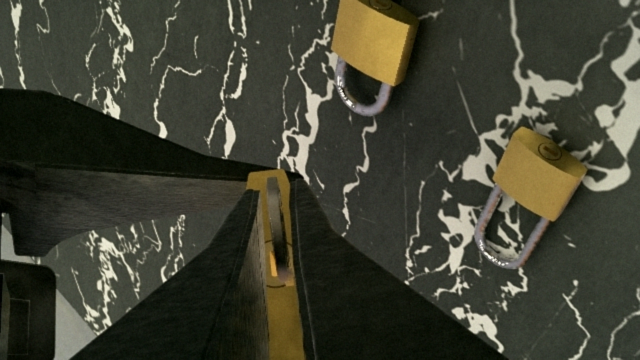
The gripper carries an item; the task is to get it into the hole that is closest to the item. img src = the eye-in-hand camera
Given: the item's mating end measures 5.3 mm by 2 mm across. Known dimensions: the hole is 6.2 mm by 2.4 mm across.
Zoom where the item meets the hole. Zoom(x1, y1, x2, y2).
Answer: zoom(220, 210, 350, 340)
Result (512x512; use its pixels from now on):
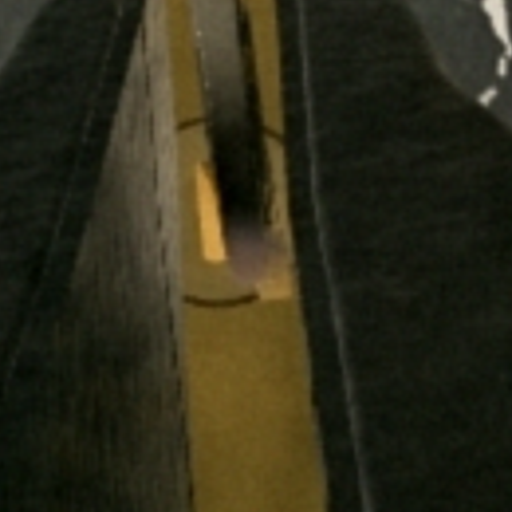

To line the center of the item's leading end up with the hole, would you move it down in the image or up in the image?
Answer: up

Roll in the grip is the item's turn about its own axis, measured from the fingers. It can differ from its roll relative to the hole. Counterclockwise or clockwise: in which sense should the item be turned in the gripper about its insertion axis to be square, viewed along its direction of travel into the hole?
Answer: Clockwise

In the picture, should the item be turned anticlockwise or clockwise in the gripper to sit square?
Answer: clockwise

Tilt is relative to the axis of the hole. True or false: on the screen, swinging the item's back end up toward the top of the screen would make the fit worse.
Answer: True

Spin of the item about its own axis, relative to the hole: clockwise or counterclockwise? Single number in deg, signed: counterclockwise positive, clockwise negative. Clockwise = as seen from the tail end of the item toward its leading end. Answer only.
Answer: +2

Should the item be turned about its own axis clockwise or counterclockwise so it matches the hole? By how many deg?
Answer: clockwise, 2 degrees

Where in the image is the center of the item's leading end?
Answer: (273, 273)

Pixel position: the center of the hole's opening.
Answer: (218, 209)

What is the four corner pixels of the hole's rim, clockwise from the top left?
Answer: (194, 162), (232, 157), (244, 258), (205, 263)

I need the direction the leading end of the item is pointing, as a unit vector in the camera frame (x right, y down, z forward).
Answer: [0.02, 0.39, 0.92]

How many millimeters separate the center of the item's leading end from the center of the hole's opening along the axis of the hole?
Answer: Hard to tell from nearly end-on: probably 0 to 13 mm. A look from the side would settle it.

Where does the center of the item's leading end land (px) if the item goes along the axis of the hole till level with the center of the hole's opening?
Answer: (284, 305)

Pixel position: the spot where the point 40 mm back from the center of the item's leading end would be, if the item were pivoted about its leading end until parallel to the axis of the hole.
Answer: (219, 113)
